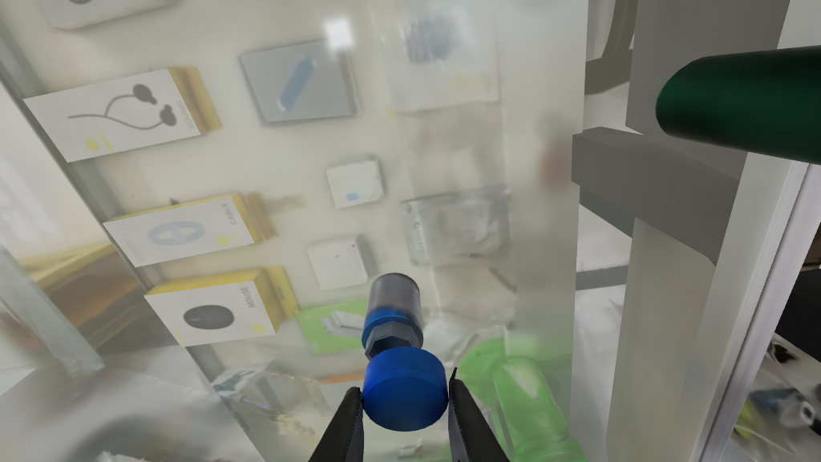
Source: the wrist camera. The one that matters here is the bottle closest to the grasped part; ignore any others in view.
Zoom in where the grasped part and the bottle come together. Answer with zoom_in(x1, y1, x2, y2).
zoom_in(330, 282, 510, 462)
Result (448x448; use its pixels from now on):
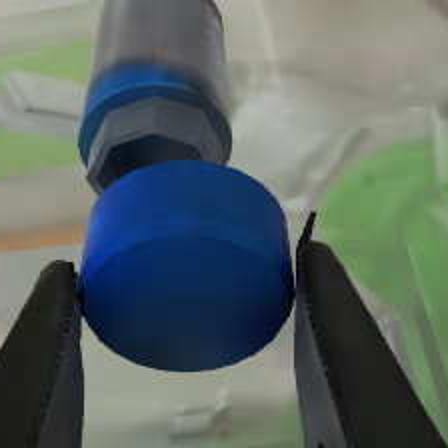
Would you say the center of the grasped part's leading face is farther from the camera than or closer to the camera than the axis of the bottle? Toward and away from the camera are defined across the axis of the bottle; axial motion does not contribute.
closer
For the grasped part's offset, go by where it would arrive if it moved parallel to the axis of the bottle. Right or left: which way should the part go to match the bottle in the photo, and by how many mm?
Left, 4.7 mm
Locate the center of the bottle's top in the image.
[154, 178]
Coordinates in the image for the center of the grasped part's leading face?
[186, 235]
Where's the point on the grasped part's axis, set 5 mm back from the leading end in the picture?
[186, 270]
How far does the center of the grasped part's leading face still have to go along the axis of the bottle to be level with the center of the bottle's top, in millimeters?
16.8 mm
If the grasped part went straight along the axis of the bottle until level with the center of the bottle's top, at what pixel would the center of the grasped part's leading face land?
[186, 138]
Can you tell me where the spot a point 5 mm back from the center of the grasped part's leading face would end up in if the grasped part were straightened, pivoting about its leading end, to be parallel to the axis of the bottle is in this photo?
[187, 270]
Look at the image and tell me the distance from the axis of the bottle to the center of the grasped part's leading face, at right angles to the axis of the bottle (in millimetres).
9.4
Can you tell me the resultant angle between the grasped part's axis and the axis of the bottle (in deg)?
1
